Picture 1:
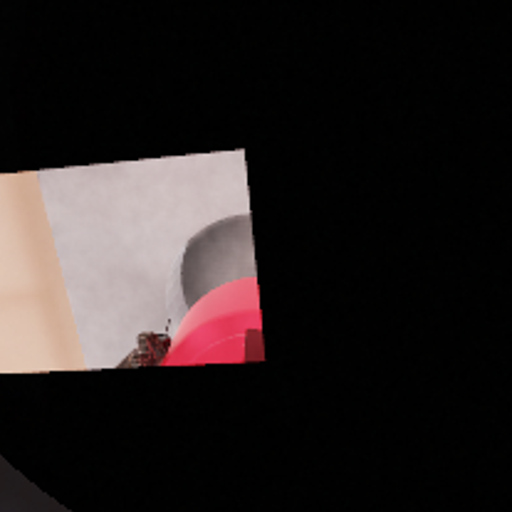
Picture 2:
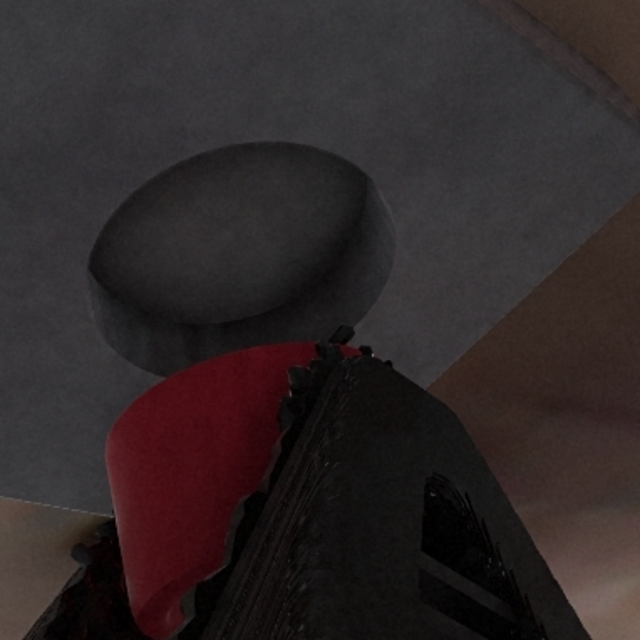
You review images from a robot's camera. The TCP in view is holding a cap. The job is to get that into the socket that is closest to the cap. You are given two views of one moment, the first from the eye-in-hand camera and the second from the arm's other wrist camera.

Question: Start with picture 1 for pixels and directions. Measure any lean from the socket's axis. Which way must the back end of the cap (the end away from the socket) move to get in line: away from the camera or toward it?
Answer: Away from the camera

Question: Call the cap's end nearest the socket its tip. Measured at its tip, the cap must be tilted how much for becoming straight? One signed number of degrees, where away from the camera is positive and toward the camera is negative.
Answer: -9°

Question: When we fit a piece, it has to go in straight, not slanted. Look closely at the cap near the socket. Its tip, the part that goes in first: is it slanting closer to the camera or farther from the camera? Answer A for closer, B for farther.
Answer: B

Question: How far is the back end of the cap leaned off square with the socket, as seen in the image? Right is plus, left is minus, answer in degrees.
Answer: 4°

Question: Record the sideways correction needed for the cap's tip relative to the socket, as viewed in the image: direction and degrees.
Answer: Right, 4°

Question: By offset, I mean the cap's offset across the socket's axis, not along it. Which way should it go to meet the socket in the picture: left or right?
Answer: Left

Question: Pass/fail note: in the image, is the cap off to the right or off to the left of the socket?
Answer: Off to the right
